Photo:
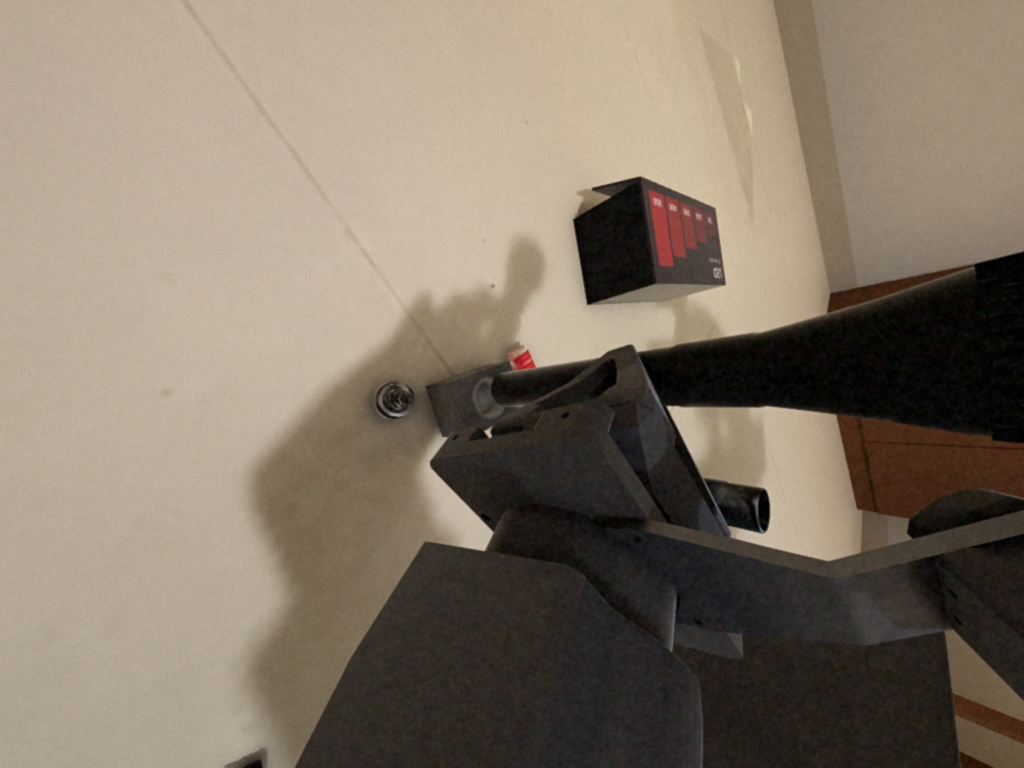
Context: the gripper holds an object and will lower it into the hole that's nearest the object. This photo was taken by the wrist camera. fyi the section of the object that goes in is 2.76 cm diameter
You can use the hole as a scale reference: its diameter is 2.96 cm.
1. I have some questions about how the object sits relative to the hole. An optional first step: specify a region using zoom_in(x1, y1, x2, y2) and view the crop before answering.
zoom_in(430, 280, 590, 440)
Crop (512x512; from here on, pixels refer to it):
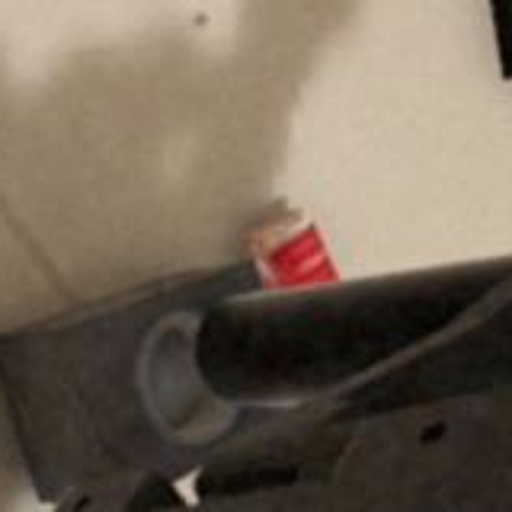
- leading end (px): x=240, y=350
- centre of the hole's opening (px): x=192, y=377
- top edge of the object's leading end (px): x=236, y=296
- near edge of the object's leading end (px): x=193, y=353
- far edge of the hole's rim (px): x=240, y=373
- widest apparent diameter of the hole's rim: 120 px
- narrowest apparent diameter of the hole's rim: 97 px
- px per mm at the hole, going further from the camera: 3.3
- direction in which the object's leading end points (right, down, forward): [-0.58, 0.06, 0.81]
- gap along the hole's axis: 3.8 mm
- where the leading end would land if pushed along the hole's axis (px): x=231, y=351
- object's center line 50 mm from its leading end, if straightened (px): x=382, y=338
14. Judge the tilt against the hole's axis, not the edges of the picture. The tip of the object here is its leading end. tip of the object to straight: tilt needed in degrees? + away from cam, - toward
-4°
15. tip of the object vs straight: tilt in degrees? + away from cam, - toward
+4°
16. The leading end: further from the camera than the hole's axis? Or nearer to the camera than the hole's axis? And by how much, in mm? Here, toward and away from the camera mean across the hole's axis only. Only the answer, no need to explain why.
further, 12.5 mm
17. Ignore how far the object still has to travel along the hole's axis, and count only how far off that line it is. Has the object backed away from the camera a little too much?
Yes
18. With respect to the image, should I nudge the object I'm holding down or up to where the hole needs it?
down
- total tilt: 4 degrees
